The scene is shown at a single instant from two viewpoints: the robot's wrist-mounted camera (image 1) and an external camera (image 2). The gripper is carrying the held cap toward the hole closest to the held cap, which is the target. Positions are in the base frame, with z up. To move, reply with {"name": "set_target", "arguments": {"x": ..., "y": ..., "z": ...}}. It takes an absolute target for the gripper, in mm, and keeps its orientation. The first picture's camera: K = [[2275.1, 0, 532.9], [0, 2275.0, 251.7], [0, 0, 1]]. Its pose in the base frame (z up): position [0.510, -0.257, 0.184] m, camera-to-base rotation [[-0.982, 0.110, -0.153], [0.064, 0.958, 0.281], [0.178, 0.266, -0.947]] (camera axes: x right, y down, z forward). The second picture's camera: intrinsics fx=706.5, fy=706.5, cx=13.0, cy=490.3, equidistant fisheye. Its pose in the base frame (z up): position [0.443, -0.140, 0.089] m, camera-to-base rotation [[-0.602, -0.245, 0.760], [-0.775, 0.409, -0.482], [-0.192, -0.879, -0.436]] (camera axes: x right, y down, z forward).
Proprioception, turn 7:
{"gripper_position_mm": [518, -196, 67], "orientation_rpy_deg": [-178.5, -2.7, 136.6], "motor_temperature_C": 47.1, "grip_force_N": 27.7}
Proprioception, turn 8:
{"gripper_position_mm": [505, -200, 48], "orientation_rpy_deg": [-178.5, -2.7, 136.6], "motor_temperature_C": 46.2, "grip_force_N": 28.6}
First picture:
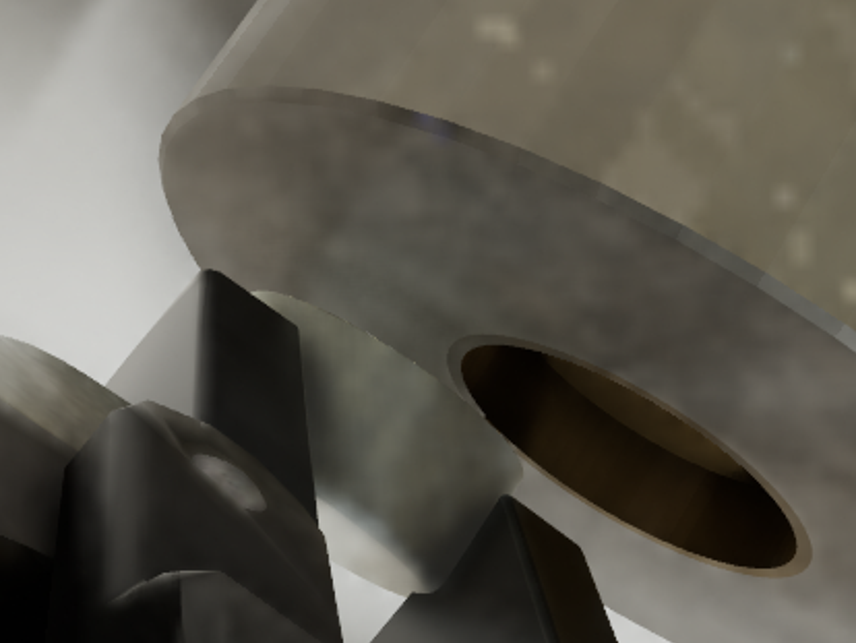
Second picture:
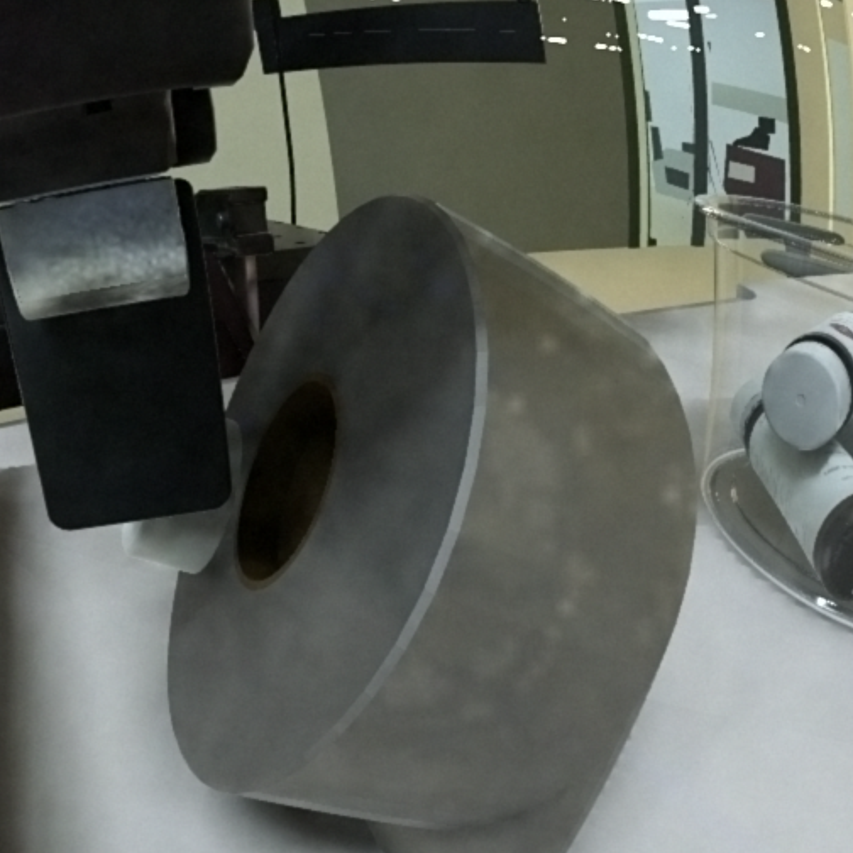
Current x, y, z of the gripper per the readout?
[505, -200, 48]
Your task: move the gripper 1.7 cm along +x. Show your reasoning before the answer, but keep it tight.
Now at [505, -200, 48]
Move by [17, 0, 0]
x: 505 + 17 = 522
y: -200 + 0 = -200
z: 48 + 0 = 48
Answer: {"name": "set_target", "arguments": {"x": 522, "y": -200, "z": 48}}
